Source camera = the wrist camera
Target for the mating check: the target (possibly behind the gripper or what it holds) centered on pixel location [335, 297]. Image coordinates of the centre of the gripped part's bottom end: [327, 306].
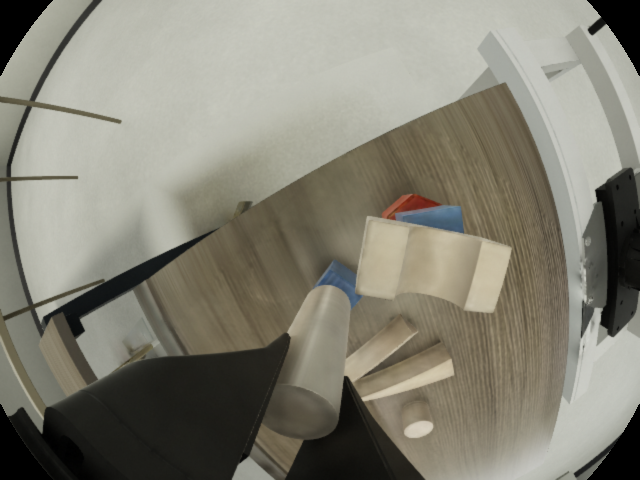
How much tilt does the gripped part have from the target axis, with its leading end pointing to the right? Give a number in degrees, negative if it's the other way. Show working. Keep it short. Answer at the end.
Leading end at [327, 306]
50 mm back along its center line: [313, 351]
If it were straight, that would be at [312, 350]
The difference has a component of 1.6 px to the right
At about 2.23 px/mm, that's 1.6 / 2.23 = 0.7 mm
Its back end leans asin(0.7 / 50) = 1° that way, so its leading end points to the left
=> -1
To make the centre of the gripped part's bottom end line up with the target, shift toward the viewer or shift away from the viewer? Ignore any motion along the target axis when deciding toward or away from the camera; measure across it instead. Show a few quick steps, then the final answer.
Leading end at [327, 306], target at [335, 297]
Gap along the axis ≈ 13.9 mm
Pushed straight on, it lands at [330, 298]
Its miss has a component of 2.1 px away from the viewer
Scale that way ≈ 1.34 px/mm
Offset = 2.1 / 1.34 = 1.6 mm
=> toward
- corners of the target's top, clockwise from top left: [329, 268], [365, 294], [339, 323], [305, 300]
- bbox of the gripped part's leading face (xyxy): [304, 284, 350, 326]
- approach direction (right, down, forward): [0.16, -0.15, 0.97]
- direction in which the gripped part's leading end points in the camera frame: [0.15, -0.16, 0.98]
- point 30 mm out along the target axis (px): [329, 317]
